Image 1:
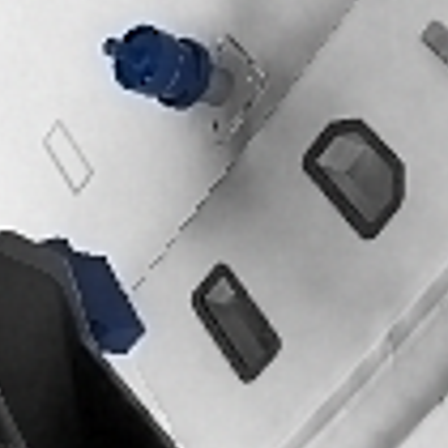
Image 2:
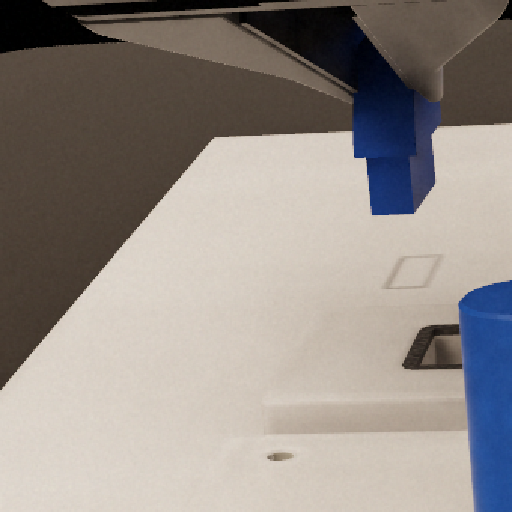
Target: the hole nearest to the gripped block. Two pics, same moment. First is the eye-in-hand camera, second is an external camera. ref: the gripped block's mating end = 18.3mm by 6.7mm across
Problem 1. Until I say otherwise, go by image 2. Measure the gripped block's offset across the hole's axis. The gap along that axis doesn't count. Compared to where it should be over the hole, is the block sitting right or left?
left
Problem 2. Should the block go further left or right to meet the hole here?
right
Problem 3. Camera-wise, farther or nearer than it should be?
Farther
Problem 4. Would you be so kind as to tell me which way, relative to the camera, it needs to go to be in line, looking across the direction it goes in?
Toward the camera
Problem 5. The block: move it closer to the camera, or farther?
Closer
